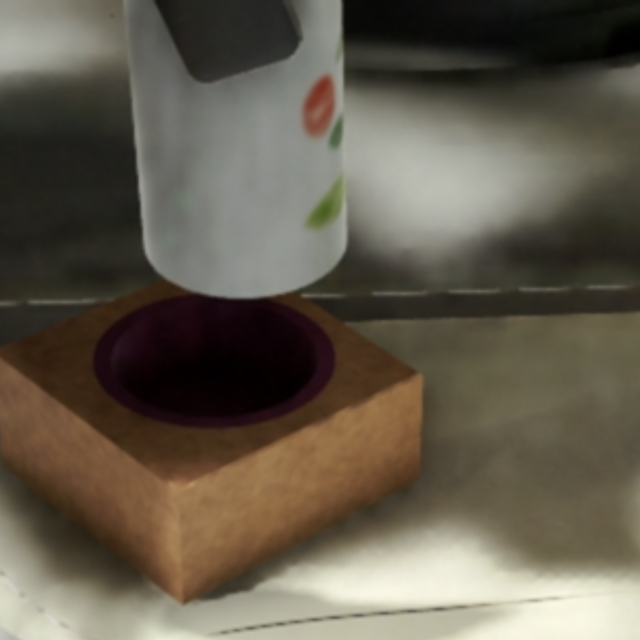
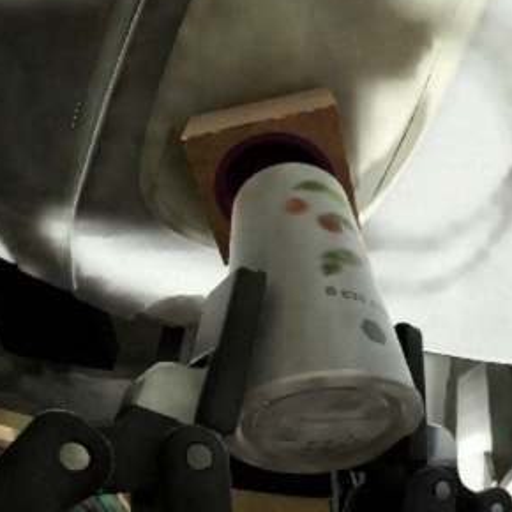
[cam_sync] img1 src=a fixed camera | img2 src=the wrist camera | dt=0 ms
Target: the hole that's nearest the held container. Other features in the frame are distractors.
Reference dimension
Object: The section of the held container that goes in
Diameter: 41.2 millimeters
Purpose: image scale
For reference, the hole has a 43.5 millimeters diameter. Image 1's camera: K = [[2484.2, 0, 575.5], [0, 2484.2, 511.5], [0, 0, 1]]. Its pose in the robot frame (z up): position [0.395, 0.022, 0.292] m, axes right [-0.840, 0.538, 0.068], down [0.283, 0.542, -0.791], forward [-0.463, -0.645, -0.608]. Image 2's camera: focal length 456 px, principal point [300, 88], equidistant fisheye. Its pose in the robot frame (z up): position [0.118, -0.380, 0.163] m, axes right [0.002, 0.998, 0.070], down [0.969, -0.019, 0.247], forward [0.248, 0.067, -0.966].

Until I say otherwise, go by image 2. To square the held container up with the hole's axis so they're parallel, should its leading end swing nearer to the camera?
No
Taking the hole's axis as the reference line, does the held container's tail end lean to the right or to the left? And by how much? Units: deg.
Right, 1.1°
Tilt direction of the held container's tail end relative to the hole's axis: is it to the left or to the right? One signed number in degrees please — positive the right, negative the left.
1.1
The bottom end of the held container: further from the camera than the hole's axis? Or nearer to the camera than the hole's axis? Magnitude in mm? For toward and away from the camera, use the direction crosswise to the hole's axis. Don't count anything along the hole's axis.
Nearer, 4.9 mm
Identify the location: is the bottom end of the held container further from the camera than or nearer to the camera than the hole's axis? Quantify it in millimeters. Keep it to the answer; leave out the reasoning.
Nearer, 4.9 mm
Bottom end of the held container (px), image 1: [245, 241]
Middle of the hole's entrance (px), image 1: [215, 358]
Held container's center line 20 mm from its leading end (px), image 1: [241, 158]
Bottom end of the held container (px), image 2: [290, 214]
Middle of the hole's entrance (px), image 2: [275, 189]
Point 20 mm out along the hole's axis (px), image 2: [276, 212]
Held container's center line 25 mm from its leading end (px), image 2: [296, 257]
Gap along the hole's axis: 30.4 mm
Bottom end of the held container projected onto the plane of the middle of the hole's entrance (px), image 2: [287, 177]
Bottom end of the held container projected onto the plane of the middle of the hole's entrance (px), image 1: [247, 363]
